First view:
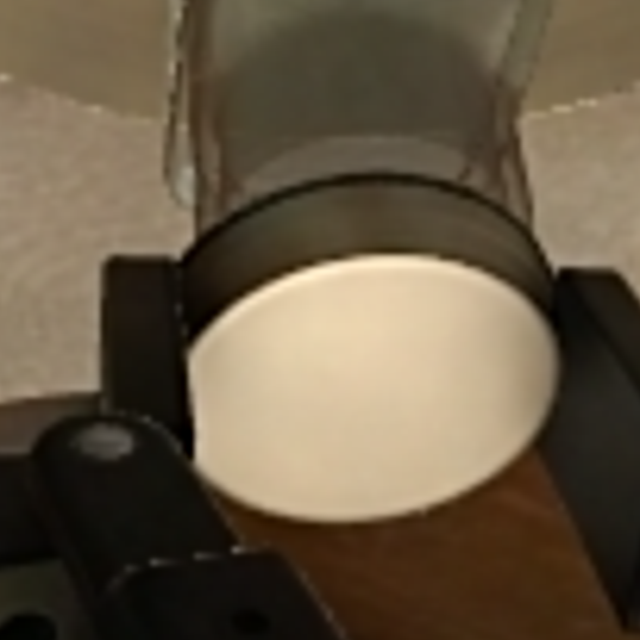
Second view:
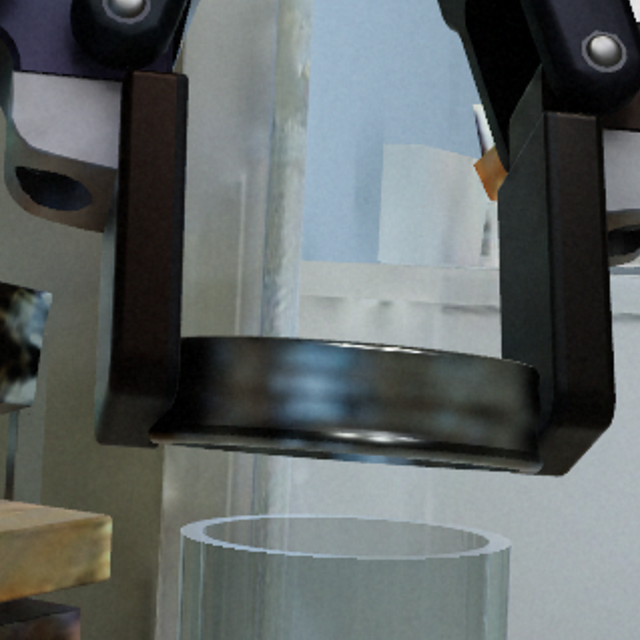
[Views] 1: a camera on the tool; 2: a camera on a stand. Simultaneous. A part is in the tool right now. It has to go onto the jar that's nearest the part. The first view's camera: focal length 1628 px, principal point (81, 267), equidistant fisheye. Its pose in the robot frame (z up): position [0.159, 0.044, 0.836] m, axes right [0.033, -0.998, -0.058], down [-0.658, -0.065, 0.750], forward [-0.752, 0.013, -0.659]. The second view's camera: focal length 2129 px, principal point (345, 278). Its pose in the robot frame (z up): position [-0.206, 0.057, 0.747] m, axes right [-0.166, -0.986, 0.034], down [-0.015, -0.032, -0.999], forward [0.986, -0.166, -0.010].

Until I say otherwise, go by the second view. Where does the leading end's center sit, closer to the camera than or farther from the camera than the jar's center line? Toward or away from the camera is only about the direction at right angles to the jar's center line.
Closer
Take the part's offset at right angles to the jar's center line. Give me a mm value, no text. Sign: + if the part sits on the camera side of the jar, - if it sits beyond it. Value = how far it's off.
4
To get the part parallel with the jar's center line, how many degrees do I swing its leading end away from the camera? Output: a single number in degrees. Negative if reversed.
7
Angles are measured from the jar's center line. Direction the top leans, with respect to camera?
Away from the camera.
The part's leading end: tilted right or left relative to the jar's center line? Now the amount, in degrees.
2° left
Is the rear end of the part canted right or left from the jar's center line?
Right
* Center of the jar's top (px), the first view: (365, 239)
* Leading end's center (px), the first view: (354, 324)
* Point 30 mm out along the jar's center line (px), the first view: (381, 464)
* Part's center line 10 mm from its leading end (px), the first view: (366, 391)
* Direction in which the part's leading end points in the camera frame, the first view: [-0.01, -0.68, 0.73]
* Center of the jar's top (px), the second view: (345, 534)
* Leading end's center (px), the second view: (344, 457)
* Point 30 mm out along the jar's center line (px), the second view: (354, 268)
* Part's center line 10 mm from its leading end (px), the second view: (351, 367)
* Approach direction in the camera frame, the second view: [-0.03, 1.00, 0.01]
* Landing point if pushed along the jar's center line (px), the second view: (341, 539)
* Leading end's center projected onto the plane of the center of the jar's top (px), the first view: (350, 261)
